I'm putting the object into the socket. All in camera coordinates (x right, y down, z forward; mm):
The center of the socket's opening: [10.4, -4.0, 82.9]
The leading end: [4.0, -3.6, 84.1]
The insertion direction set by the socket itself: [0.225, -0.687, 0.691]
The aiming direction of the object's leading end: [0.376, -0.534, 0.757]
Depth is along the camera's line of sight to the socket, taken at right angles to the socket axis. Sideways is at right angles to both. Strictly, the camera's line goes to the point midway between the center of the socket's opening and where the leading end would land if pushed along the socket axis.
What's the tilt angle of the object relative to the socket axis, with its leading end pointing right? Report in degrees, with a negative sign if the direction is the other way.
10

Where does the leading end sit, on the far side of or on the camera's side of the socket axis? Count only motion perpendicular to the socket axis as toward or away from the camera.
far side

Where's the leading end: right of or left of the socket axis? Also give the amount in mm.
left, 6.2 mm

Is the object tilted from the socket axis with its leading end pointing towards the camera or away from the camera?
away
